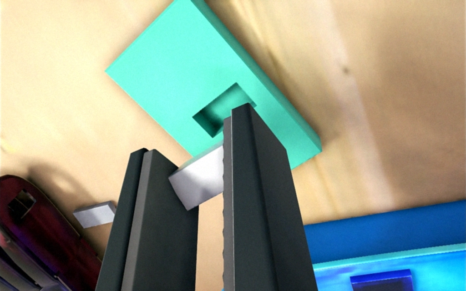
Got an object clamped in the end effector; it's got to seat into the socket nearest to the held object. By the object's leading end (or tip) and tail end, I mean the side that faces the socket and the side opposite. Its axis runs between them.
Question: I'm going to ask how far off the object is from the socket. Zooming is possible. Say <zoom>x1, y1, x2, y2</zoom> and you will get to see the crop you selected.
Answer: <zoom>130, 20, 340, 230</zoom>
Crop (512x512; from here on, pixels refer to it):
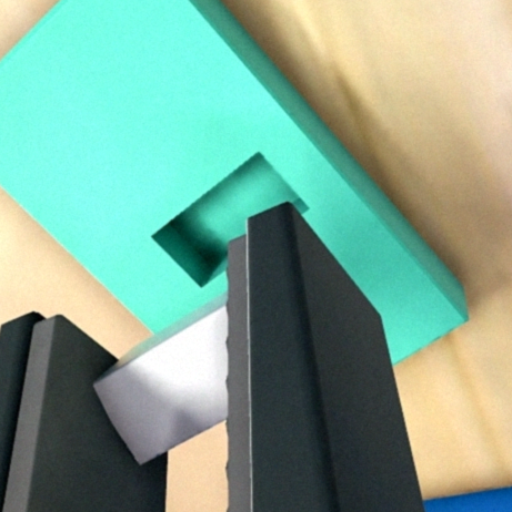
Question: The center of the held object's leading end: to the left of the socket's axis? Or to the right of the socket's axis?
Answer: Right
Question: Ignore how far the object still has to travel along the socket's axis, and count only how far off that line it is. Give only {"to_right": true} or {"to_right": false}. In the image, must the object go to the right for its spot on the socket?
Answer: {"to_right": false}
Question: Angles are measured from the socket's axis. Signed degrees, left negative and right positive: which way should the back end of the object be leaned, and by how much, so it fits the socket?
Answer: +13.2°
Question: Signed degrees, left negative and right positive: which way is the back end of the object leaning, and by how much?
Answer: -13.2°
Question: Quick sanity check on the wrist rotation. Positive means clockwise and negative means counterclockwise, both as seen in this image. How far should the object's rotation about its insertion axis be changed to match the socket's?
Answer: -4.2°
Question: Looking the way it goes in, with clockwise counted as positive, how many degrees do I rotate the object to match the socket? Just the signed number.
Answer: -4.2
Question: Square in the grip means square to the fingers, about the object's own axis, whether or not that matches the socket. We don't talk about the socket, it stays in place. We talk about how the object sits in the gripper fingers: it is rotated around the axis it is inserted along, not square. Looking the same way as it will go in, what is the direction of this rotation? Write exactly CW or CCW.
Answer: CCW
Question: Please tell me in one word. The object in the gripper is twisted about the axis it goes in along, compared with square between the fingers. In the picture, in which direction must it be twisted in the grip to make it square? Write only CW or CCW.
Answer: CW
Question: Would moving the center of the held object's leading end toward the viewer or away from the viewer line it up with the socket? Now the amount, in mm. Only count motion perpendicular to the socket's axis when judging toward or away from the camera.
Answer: Away, 1 mm
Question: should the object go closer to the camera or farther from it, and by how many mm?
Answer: farther from the camera, 1 mm
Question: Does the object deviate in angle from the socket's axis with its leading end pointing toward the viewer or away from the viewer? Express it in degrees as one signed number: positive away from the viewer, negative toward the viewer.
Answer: 9.8
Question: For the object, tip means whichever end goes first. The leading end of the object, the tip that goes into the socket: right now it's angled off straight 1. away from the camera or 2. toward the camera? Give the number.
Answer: 1
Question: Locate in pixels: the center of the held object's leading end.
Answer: (224, 344)
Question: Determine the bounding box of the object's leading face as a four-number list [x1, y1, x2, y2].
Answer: [132, 263, 322, 419]
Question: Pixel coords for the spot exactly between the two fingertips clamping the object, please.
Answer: (192, 343)
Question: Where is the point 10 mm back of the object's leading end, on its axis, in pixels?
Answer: (192, 378)
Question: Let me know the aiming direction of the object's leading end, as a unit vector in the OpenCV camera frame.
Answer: [0.29, -0.30, 0.91]
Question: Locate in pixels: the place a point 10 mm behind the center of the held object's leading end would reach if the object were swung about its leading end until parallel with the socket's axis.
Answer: (209, 399)
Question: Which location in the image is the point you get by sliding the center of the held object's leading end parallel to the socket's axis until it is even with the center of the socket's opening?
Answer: (255, 221)
